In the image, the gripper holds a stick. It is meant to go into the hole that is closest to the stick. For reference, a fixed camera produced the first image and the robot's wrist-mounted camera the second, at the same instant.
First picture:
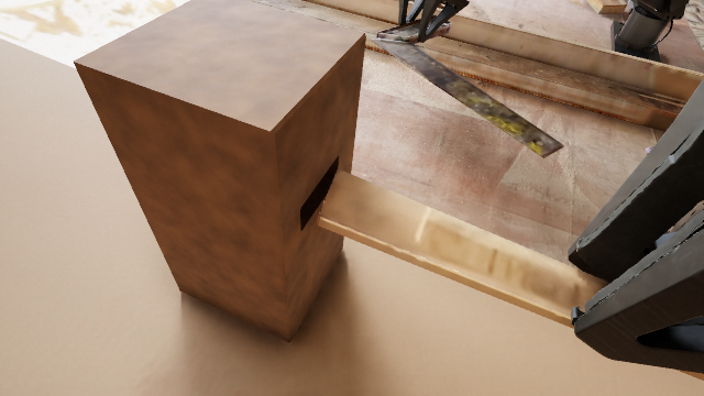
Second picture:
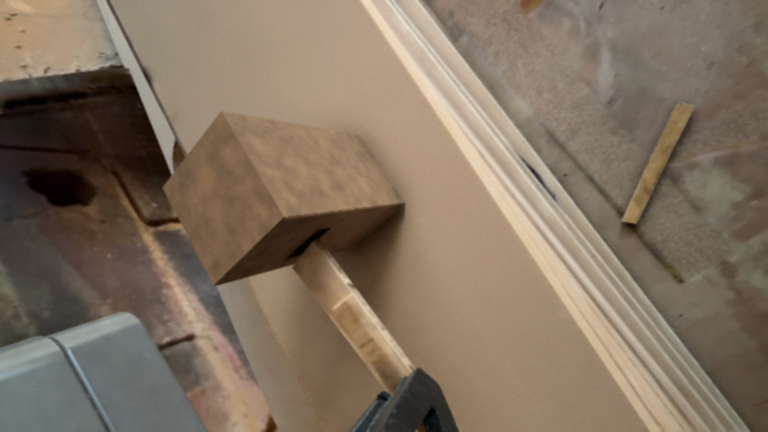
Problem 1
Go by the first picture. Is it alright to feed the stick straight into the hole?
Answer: No. Swing the stick's back end 7.0 deg nearer to the camera, pivoting on its leading end. Move the stick 2.7 mm further from the camera. Then guide it straight in.
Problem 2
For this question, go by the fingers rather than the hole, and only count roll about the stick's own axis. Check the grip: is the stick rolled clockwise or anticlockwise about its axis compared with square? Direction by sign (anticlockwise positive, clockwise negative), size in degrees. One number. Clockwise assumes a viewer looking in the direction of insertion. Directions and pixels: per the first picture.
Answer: +2.6
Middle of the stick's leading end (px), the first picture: [324, 194]
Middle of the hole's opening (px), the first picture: [320, 192]
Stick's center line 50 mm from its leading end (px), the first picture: [520, 271]
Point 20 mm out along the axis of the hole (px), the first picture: [394, 220]
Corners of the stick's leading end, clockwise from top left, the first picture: [337, 167], [335, 177], [311, 222], [312, 212]
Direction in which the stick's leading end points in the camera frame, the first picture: [-0.93, -0.37, 0.09]
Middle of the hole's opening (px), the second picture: [307, 243]
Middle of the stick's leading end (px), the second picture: [304, 251]
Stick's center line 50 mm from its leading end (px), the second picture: [384, 354]
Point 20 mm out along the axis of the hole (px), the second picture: [333, 286]
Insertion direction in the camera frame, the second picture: [-0.54, -0.81, 0.22]
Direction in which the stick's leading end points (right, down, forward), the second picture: [-0.63, -0.76, 0.15]
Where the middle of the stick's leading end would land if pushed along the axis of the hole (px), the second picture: [301, 246]
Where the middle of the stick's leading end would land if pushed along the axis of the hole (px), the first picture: [317, 191]
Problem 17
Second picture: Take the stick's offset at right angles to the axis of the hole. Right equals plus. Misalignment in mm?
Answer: -2.6 mm
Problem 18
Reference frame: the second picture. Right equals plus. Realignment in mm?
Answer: 2.6 mm
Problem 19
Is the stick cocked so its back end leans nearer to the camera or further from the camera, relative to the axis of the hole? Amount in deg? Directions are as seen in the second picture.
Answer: Further, 2.3 deg
